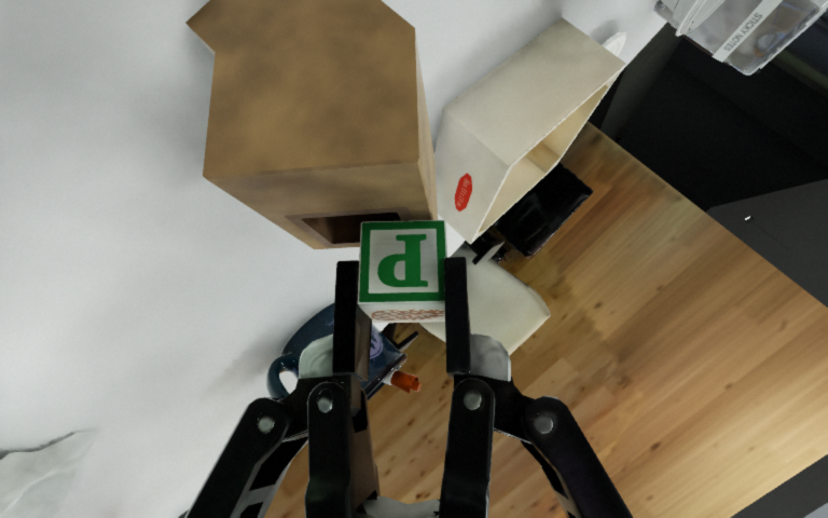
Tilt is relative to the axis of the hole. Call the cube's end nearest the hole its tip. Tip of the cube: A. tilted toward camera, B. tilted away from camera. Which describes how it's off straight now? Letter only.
B

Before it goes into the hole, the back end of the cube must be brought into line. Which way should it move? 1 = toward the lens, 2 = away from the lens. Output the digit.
2

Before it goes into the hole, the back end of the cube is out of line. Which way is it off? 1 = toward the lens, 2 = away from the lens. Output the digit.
1

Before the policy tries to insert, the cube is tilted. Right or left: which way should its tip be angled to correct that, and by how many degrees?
Left, 2 degrees

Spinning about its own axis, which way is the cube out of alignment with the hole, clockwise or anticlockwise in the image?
It's out clockwise.

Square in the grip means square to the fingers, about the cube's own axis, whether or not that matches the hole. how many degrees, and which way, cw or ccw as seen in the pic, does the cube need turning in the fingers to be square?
6° ccw

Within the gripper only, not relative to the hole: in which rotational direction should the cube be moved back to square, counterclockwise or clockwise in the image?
Counterclockwise

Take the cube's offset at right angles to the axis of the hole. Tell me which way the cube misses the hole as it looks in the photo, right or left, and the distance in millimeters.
Right, 16.8 millimeters

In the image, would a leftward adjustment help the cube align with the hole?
Yes

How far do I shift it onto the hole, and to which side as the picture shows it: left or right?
16.8 mm to the left
